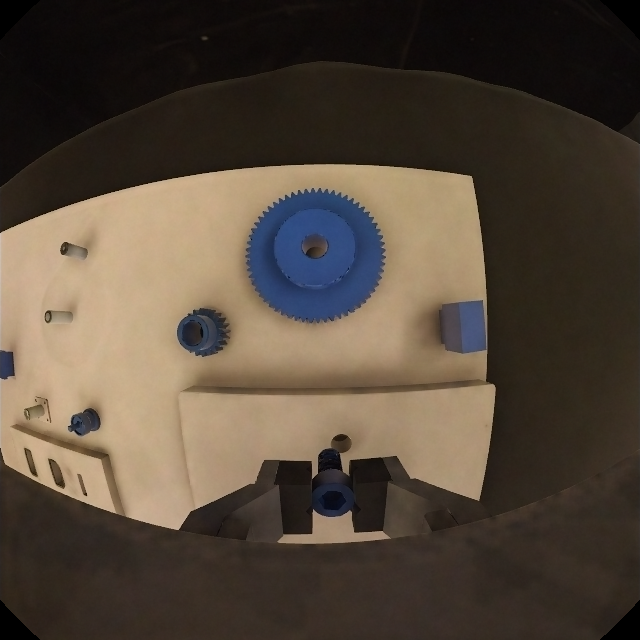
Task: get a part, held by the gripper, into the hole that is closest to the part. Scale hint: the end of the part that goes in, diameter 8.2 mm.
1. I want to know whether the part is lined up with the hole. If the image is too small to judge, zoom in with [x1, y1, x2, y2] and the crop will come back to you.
[270, 380, 410, 520]
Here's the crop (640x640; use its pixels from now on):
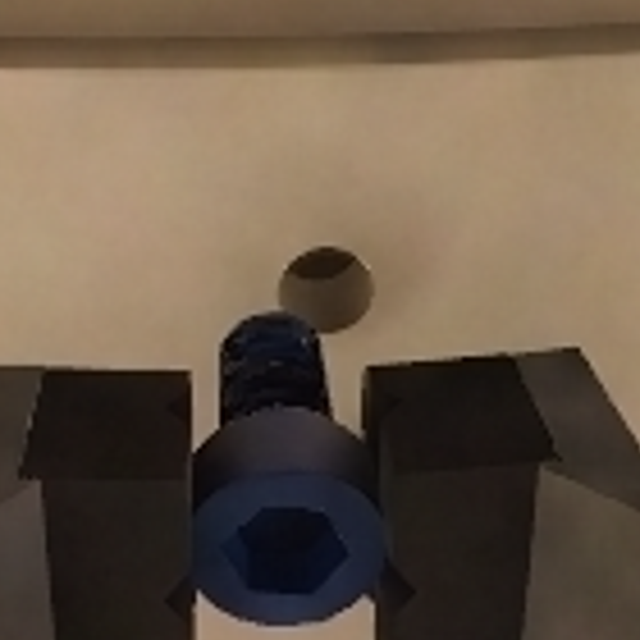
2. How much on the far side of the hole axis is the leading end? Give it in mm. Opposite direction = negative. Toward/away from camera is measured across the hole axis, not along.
-4.9
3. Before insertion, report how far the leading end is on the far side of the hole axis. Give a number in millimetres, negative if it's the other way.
-4.9
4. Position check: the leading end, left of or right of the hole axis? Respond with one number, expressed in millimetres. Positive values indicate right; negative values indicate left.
-5.4
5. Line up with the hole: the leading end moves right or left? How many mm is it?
Right, 5.4 mm
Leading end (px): (270, 354)
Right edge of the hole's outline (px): (372, 285)
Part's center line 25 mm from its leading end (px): (281, 524)
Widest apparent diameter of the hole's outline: 94 px
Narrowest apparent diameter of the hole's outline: 83 px
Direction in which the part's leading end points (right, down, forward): [0.00, 0.00, 1.00]
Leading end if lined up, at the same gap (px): (344, 397)
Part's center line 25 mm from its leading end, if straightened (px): (282, 520)
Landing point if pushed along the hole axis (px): (263, 253)
